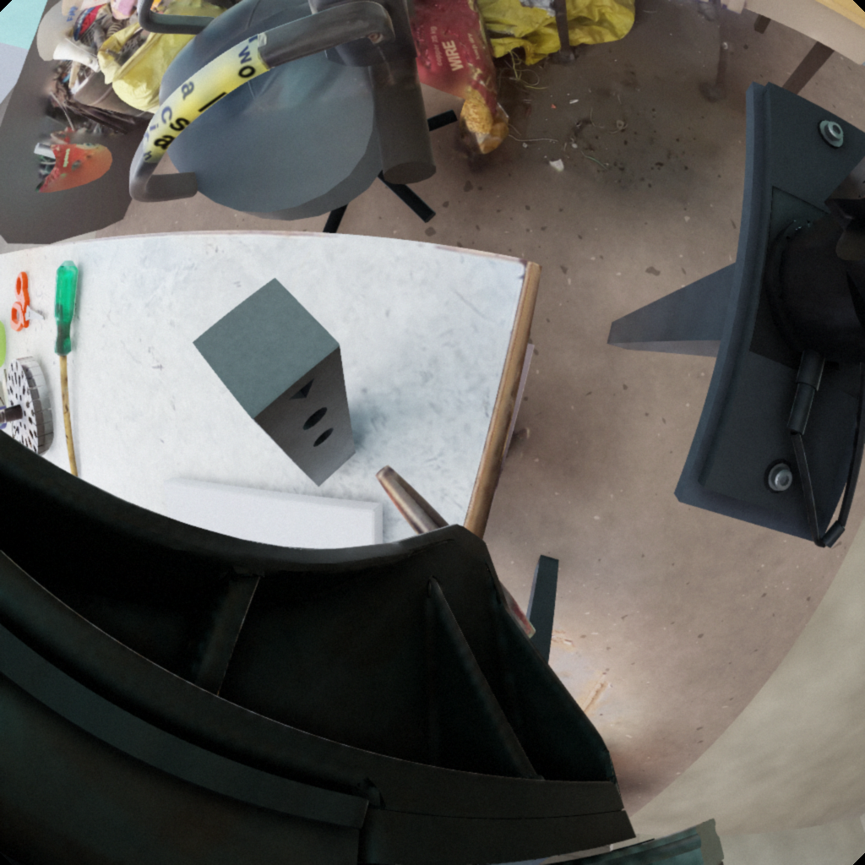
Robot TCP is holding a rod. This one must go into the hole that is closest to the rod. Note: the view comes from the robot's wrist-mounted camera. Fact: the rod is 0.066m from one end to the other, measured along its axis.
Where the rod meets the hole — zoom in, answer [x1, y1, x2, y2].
[230, 330, 480, 580]
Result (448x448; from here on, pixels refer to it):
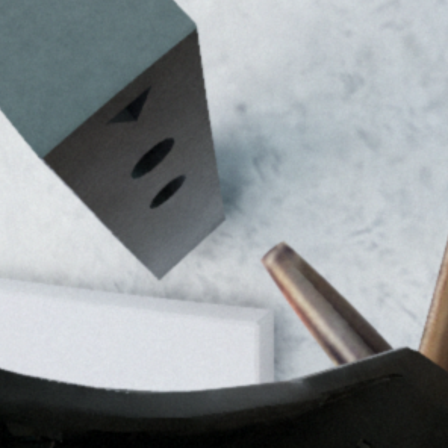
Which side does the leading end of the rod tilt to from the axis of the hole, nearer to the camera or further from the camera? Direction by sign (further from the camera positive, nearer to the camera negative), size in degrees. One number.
+4.9
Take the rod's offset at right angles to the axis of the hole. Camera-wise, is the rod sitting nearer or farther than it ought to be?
nearer
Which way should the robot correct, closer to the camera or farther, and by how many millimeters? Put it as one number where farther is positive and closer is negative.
+1.8 mm
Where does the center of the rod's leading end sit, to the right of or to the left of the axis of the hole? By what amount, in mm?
Right, 4.0 mm
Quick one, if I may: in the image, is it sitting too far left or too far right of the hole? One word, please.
right
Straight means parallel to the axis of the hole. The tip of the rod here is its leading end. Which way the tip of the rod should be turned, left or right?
It should be turned to the left.
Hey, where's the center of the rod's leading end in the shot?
(272, 251)
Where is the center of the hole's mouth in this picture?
(153, 158)
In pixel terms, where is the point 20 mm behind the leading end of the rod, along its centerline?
(352, 344)
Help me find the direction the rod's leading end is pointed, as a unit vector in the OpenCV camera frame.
[-0.66, -0.73, 0.17]
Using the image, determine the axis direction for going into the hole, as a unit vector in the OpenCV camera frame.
[-0.70, -0.71, 0.08]
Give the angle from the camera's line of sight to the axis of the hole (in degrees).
73.1 degrees
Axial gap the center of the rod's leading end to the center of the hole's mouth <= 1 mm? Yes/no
No
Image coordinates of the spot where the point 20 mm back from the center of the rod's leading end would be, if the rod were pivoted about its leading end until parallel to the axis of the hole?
(357, 339)
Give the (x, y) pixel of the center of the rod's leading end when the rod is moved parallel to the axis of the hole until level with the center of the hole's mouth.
(168, 139)
